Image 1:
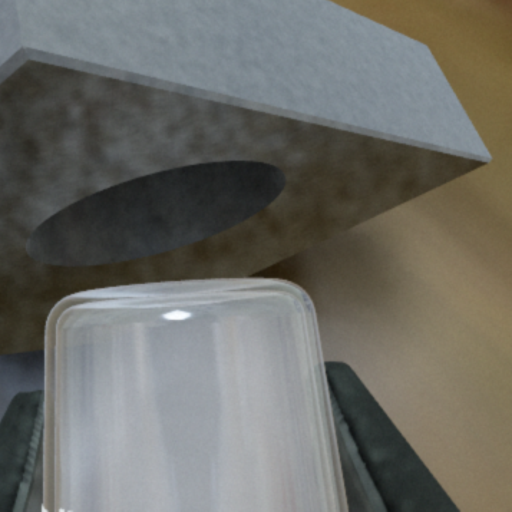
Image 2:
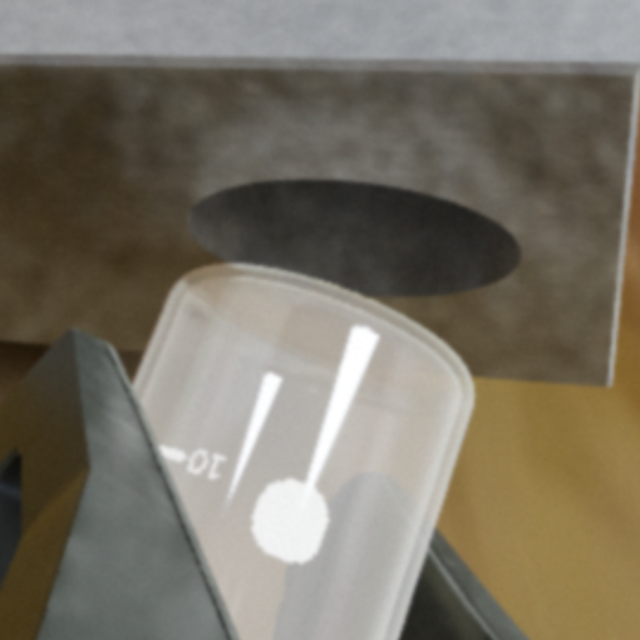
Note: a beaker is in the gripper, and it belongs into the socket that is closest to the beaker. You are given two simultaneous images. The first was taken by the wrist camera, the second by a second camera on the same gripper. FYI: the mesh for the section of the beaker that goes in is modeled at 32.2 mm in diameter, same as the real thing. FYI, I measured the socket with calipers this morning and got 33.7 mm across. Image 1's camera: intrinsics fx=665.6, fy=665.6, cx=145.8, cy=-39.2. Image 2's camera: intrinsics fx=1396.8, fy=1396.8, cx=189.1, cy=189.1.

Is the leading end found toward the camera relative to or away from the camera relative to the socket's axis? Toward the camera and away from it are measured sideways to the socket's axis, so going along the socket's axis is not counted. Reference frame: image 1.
away
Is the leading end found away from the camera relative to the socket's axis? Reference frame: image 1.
yes
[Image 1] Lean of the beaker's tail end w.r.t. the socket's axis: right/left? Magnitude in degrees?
left, 11 deg
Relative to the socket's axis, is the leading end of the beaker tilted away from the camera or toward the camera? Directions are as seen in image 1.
toward
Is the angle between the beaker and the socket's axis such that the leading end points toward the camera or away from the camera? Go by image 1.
toward
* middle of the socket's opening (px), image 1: (159, 219)
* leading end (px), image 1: (177, 288)
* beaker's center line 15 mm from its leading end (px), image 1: (188, 436)
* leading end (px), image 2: (328, 322)
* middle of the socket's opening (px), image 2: (351, 244)
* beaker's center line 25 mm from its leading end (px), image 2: (242, 559)
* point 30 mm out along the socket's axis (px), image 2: (318, 543)
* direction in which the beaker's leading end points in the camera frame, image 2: [0.36, -0.88, 0.32]
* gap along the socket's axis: 7.8 mm
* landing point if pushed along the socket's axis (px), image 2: (336, 250)
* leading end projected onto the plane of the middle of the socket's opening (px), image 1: (161, 224)
